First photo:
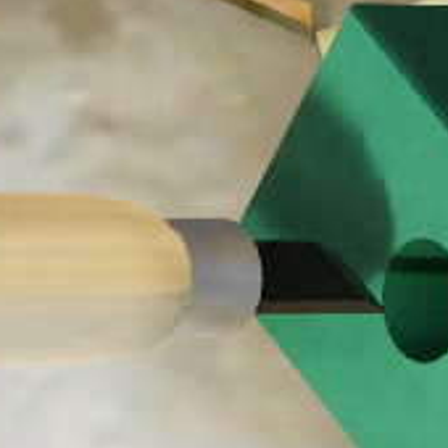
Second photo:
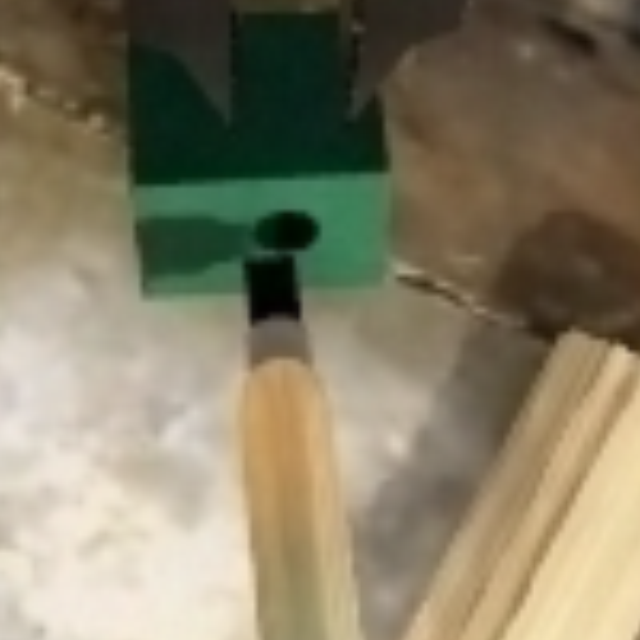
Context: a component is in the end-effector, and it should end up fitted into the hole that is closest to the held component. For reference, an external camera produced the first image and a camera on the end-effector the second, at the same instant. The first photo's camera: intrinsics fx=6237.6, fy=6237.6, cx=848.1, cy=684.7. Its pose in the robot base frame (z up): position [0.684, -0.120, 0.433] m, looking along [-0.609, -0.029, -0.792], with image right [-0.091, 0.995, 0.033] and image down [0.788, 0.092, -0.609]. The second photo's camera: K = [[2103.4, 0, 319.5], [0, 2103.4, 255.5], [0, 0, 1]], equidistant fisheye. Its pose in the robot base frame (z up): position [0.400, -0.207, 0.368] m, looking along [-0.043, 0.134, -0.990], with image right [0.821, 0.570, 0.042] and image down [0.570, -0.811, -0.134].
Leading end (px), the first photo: [365, 280]
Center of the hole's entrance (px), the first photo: [423, 300]
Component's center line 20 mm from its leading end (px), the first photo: [158, 281]
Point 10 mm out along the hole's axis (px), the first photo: [319, 302]
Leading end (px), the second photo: [268, 256]
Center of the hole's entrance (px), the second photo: [285, 232]
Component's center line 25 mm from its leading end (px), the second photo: [284, 405]
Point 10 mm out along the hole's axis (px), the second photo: [290, 290]
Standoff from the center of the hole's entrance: 3.9 mm
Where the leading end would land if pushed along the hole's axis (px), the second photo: [267, 233]
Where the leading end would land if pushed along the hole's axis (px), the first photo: [404, 279]

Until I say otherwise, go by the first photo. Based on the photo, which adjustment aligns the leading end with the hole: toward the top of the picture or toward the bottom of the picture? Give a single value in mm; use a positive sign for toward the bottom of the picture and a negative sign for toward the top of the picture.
1.6

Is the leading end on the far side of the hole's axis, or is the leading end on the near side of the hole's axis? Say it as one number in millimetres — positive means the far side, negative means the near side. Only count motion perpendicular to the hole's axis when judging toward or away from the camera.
2.0

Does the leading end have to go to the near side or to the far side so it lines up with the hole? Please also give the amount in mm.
2.0 mm to the near side

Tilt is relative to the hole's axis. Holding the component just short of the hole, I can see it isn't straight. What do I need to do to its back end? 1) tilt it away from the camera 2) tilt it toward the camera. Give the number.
1

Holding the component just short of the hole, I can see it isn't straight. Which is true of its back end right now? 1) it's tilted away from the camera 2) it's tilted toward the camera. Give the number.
2
